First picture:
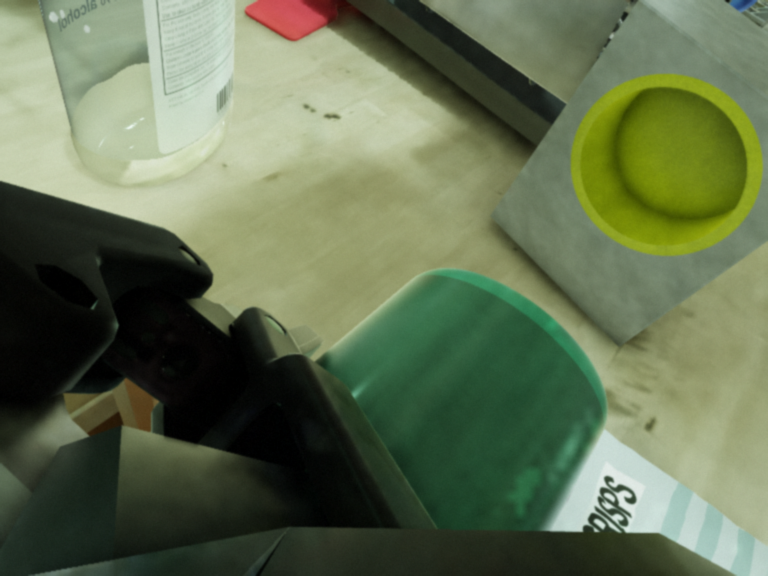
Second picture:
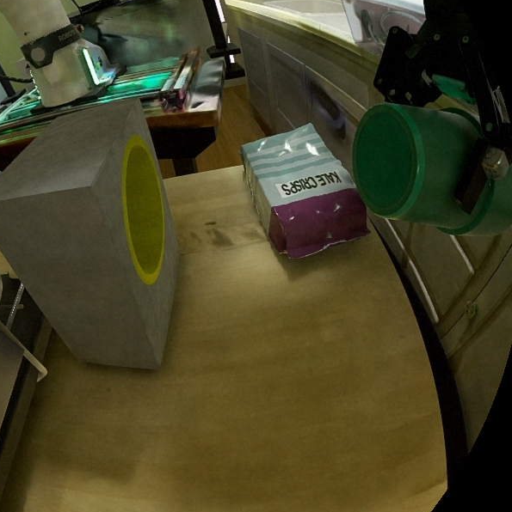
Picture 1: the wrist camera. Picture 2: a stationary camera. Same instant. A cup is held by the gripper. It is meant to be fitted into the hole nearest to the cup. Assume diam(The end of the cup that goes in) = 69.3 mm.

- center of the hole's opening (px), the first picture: (654, 170)
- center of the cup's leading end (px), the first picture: (500, 353)
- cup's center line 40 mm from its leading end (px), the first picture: (409, 464)
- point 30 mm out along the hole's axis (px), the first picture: (622, 192)
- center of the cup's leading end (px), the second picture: (381, 159)
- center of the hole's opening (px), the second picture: (147, 209)
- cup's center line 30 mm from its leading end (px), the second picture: (411, 164)
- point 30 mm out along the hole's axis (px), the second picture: (202, 204)
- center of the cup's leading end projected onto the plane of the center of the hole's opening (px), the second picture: (150, 179)
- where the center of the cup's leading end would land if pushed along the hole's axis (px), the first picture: (702, 191)

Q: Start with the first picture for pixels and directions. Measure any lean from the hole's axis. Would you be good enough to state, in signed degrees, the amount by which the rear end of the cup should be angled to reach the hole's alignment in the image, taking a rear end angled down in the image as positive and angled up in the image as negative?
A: -15°

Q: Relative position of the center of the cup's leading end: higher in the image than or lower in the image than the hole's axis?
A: lower
